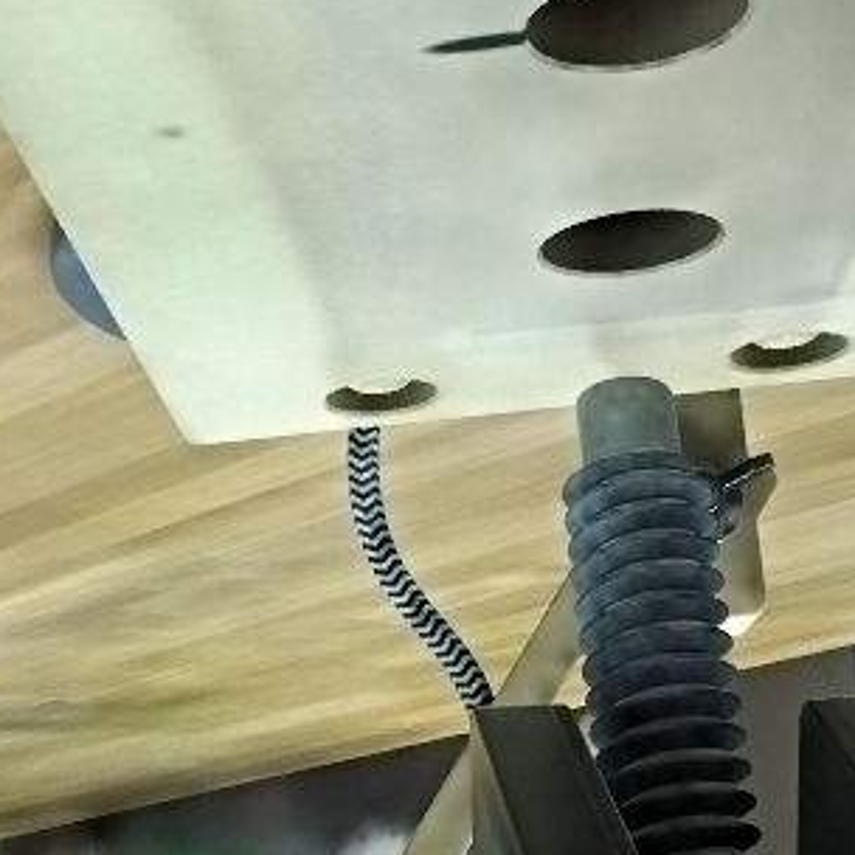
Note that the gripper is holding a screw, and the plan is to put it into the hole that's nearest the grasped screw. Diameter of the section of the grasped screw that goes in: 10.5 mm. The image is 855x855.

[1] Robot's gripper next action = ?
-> Swing the screw's back end 10 degrees farther from the camera, pivoting on its leading end. Shift the screw 1.9 mm right and 3.3 mm farther from the camera. Then guide it straight in.
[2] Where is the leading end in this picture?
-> [623, 395]
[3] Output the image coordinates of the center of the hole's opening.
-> [630, 244]
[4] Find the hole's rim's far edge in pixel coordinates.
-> [633, 274]
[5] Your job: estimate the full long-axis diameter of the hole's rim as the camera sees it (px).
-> 181 px
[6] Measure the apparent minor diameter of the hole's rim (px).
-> 61 px
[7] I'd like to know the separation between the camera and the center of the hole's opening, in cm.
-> 19.9 cm
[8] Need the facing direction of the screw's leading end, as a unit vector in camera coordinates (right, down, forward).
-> [-0.03, -0.90, 0.43]
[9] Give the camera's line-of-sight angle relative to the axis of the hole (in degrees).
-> 70 degrees
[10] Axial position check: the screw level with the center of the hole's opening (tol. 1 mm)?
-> no
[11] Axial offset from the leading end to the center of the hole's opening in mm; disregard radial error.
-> 13.4 mm
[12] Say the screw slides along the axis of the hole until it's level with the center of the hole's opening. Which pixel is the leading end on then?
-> [604, 232]
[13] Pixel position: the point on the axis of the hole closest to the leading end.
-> [649, 404]
